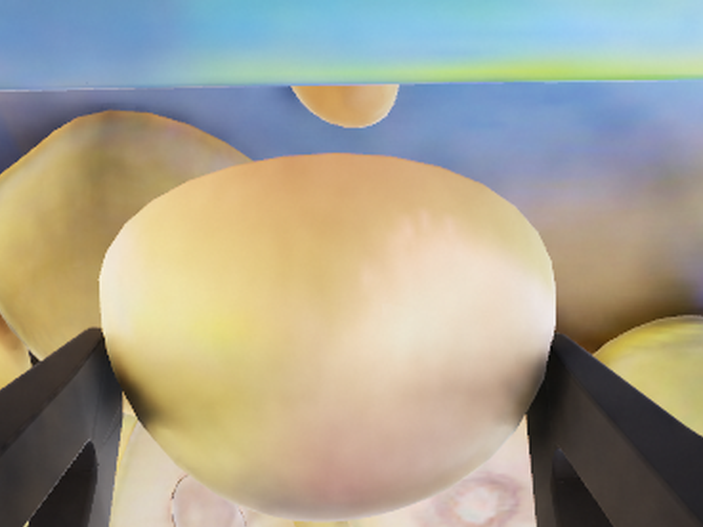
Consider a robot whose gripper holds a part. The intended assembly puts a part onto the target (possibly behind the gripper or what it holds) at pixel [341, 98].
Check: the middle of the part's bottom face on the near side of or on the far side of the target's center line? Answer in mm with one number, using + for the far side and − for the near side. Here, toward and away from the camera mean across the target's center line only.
-3.9
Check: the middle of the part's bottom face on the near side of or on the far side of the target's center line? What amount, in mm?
3.9 mm to the near side
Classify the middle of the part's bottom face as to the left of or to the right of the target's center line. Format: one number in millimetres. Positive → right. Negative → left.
-1.9
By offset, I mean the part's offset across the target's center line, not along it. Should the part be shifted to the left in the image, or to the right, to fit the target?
It should be shifted to the right.
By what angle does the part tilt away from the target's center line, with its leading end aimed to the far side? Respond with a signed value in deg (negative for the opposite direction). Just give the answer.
-5
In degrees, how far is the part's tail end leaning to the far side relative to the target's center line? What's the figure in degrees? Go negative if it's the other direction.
5
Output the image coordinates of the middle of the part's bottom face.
(329, 307)
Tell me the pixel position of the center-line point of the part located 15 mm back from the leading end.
(329, 415)
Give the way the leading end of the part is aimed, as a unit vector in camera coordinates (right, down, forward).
[0.02, -0.68, 0.73]
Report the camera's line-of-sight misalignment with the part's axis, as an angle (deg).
56
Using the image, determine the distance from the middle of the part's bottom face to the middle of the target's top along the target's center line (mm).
46.4
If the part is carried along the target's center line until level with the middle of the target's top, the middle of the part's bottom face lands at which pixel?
(329, 79)
